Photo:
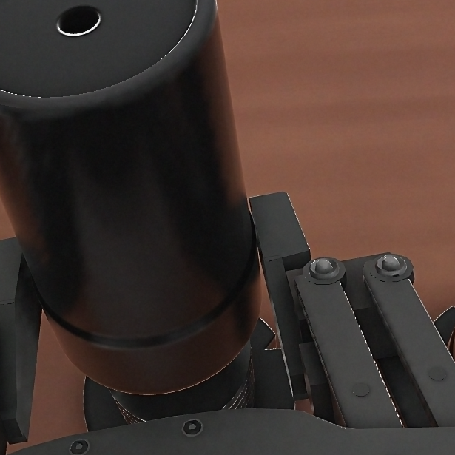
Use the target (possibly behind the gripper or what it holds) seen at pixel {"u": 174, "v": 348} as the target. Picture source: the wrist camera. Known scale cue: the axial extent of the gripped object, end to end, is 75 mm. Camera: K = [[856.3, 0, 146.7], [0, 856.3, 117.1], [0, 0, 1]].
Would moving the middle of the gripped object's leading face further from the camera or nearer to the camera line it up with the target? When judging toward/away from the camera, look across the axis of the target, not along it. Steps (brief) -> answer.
Leading end at [156, 296], target at [174, 348]
Gap along the axis ≈ 31.9 mm
Pushed straight on, it lands at [173, 352]
Its miss has a component of 2.9 px nearer to the camera
Scale that way ≈ 4.12 px/mm
Offset = 2.9 / 4.12 = 0.7 mm
Answer: Further

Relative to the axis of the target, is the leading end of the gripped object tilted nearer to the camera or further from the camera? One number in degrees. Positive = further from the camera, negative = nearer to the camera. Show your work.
If it were straight, the gripped object would be seen about 25° from end-on
It's seen about 34° from end-on
Its back end leans 34 - 25 = 9° further from the camera, so its leading end points nearer to the camera
Answer: -9

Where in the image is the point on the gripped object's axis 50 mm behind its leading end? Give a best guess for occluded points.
[109, 129]

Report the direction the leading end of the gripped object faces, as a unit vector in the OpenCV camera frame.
[0.16, 0.69, 0.71]

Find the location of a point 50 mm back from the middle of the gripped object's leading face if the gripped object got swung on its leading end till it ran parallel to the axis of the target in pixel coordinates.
[114, 165]
